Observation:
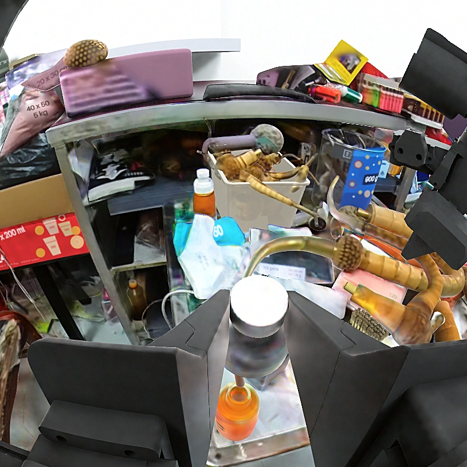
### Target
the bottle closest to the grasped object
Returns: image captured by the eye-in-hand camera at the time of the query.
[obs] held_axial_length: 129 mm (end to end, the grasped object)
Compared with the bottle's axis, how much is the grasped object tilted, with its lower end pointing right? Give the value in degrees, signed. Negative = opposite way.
-1.0

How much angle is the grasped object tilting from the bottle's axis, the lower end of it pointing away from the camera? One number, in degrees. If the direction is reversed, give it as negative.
8.9

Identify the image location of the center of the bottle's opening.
(239, 393)

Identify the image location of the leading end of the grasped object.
(240, 384)

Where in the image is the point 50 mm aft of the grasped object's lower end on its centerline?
(244, 364)

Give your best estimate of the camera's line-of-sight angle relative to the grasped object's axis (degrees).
14.6 degrees

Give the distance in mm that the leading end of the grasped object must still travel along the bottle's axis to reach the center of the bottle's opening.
27.2 mm

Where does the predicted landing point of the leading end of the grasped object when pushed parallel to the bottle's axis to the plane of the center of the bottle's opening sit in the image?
(238, 396)

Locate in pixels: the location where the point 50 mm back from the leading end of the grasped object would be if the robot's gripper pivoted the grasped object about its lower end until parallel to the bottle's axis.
(243, 352)
